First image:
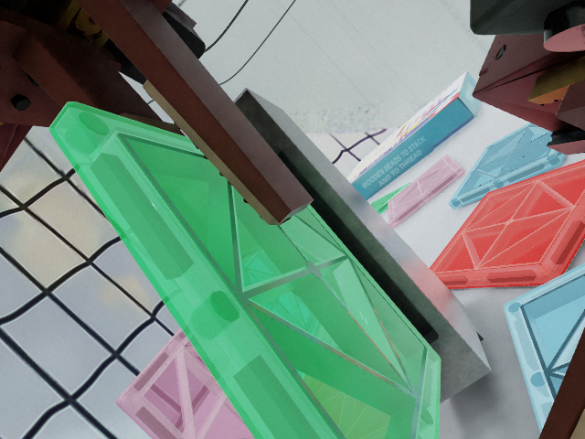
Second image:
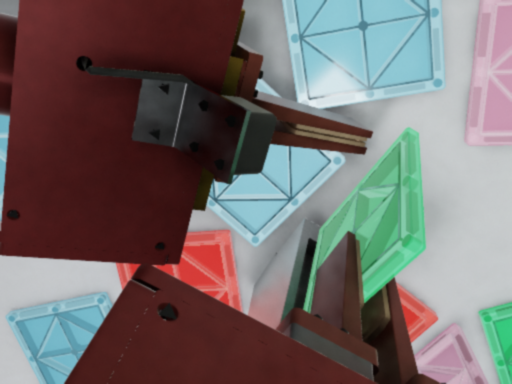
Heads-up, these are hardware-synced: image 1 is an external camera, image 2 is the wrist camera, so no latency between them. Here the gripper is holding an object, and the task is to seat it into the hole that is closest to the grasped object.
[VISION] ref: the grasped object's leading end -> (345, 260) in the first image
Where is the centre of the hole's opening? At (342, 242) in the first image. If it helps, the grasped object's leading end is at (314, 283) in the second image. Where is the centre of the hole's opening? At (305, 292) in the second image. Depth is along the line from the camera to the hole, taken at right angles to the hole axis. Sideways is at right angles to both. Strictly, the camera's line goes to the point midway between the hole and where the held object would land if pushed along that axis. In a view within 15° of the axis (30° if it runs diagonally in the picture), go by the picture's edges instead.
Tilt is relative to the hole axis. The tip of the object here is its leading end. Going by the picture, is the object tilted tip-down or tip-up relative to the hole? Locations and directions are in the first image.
tip-down

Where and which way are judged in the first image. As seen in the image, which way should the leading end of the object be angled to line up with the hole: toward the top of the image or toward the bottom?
top

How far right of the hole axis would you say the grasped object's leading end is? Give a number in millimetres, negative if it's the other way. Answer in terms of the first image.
2

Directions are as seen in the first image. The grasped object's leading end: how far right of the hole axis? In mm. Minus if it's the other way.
2

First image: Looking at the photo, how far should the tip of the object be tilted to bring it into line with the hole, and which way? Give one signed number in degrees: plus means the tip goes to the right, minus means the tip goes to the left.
-3°

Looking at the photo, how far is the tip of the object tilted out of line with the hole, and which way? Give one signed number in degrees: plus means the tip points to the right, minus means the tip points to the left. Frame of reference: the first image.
3°

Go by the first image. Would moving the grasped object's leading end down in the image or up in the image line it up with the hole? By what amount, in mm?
5 mm up

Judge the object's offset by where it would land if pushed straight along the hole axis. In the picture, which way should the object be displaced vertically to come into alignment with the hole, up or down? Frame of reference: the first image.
Up

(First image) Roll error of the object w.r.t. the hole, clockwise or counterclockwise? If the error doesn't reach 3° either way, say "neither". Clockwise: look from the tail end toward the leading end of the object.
neither
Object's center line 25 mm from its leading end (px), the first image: (321, 271)
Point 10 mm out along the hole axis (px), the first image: (335, 246)
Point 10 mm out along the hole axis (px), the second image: (316, 279)
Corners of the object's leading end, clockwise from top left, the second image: (319, 229), (328, 235), (307, 352), (295, 346)
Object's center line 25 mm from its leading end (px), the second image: (343, 253)
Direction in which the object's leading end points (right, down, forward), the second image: [-0.43, 0.65, 0.62]
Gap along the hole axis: 3 mm
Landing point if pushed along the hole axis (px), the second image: (310, 287)
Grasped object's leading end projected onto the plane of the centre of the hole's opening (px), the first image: (347, 259)

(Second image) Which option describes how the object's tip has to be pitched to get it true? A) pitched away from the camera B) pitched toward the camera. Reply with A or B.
B

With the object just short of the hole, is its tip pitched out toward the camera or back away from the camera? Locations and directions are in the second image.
Back away from the camera

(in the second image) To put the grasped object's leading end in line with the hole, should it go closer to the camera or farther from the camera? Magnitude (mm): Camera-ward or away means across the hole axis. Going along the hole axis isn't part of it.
5 mm closer

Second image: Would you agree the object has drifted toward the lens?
No
